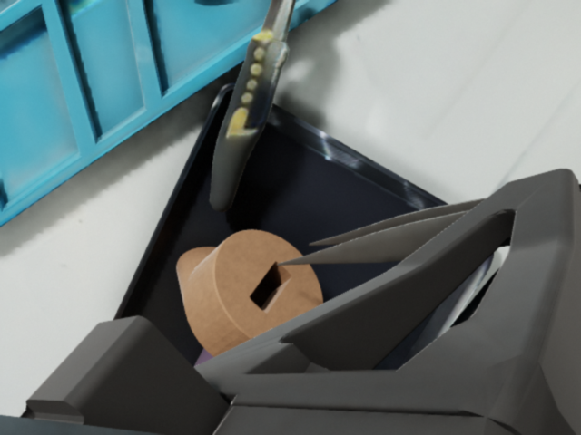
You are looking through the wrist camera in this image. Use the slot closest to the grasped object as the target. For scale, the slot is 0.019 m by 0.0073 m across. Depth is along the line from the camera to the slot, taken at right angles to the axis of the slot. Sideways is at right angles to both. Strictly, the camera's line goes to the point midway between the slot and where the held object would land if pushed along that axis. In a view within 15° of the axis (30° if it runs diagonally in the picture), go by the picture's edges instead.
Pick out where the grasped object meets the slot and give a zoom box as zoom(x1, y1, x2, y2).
zoom(190, 100, 450, 360)
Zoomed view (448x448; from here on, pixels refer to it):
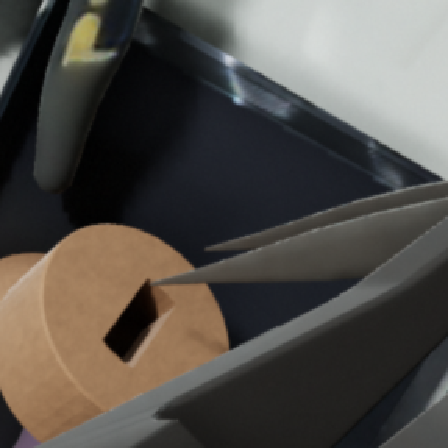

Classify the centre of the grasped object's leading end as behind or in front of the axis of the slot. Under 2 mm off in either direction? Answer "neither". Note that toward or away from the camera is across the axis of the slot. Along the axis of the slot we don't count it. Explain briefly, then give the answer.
Leading end at (178, 266), slot at (140, 321)
Gap along the axis ≈ 11.6 mm
Pushed straight in, it lands at (142, 295)
Its miss has a component of 17.5 px away from the viewer
Scale that way ≈ 4.05 px/mm
Offset = 17.5 / 4.05 = 4.3 mm
So: Behind

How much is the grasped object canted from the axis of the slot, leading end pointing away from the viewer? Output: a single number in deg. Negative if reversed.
15

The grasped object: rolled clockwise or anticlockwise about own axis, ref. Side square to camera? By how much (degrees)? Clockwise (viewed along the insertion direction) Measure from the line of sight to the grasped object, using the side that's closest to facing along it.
Anticlockwise, 19°

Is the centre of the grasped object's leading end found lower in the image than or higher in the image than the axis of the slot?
Higher

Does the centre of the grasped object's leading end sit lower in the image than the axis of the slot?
No

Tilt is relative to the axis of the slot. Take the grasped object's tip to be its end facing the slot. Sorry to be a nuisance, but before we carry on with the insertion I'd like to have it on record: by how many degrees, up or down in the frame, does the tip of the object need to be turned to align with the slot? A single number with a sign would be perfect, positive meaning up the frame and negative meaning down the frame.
-17°

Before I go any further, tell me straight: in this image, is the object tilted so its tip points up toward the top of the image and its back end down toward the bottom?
Yes

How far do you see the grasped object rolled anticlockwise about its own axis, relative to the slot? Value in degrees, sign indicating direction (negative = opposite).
-15

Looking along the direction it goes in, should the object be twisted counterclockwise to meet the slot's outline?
Yes.

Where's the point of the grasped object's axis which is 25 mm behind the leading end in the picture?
(269, 251)

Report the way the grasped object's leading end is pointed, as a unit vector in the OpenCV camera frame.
[-0.57, 0.14, 0.81]

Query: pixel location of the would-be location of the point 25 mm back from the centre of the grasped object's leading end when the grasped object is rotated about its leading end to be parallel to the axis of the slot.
(266, 195)
